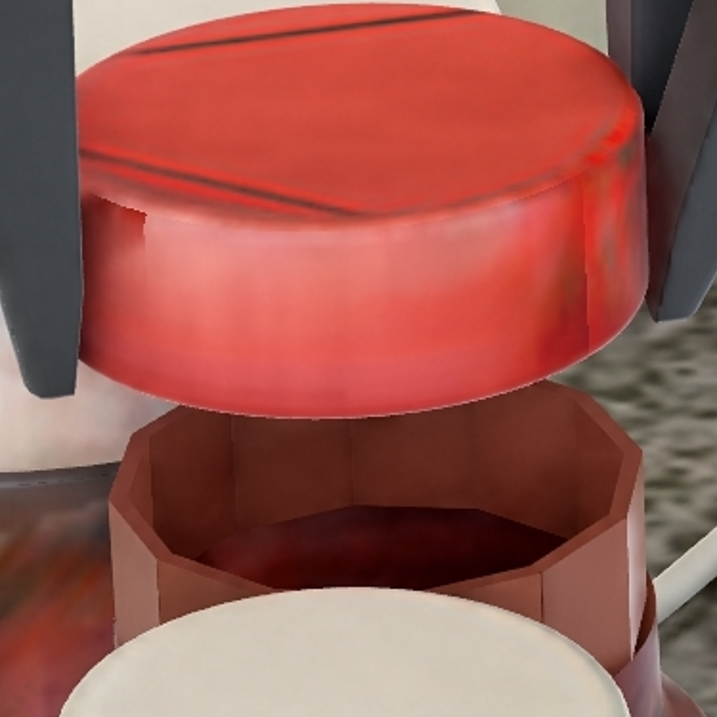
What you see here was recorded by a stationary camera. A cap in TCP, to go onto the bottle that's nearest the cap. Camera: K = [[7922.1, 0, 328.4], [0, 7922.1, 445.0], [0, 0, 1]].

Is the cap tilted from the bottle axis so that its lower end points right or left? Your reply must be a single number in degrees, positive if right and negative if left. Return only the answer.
1
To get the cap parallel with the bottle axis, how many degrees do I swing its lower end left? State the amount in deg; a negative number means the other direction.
1
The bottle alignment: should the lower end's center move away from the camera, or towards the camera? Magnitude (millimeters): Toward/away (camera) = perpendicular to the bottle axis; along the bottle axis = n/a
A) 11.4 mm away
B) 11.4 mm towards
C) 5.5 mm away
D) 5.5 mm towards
B
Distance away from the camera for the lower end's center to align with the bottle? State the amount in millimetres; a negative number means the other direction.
-11.4
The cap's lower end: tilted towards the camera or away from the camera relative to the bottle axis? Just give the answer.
Towards
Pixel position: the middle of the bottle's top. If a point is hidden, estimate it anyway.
[375, 474]
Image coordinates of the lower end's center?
[348, 300]
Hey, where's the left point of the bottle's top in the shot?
[110, 486]
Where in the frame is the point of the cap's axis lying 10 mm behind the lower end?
[341, 181]
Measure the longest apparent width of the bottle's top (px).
530
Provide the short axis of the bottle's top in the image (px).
247
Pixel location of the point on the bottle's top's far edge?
[370, 354]
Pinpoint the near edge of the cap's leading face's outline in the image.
[353, 425]
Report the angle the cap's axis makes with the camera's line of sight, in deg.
67
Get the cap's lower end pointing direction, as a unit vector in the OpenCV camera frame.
[0.05, 0.91, 0.41]
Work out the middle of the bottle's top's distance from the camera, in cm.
60.9 cm
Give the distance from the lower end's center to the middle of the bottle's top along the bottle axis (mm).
9.3
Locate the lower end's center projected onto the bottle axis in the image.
[371, 366]
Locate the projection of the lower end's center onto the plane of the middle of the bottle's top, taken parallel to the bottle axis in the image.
[353, 407]
